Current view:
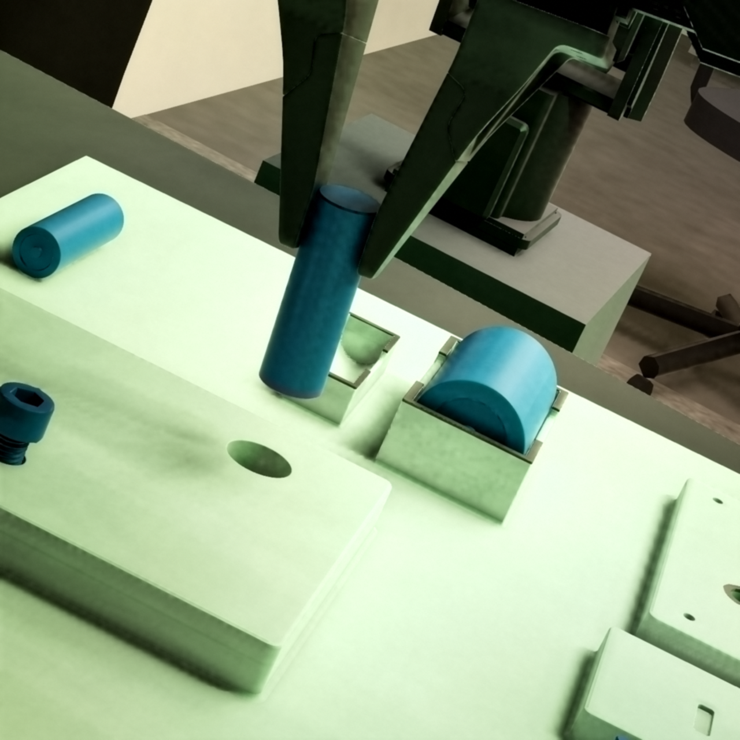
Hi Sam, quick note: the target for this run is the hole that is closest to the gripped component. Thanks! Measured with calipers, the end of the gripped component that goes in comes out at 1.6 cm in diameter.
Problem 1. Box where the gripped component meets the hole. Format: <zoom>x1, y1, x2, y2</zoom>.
<zoom>40, 200, 420, 580</zoom>
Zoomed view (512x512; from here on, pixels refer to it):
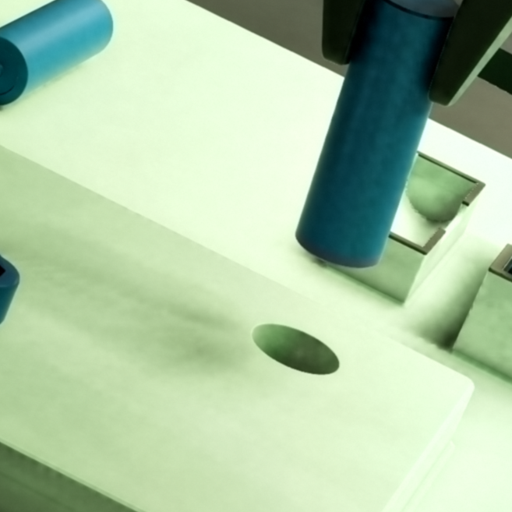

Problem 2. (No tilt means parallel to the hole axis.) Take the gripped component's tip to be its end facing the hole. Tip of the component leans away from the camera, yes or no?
Yes

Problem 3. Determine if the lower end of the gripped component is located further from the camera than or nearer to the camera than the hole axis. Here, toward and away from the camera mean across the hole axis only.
further

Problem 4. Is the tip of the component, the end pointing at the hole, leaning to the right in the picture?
Yes

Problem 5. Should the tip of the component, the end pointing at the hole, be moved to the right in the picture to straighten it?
No
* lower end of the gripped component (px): (337, 248)
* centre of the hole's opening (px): (295, 348)
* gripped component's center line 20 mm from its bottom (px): (369, 149)
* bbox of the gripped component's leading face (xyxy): [294, 226, 380, 270]
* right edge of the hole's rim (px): (338, 366)
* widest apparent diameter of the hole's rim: 93 px
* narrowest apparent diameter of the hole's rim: 38 px
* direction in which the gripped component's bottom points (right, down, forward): [-0.30, 0.87, 0.39]
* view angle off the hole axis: 66°
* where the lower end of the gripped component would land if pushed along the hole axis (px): (295, 344)
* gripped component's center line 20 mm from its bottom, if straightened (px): (379, 151)
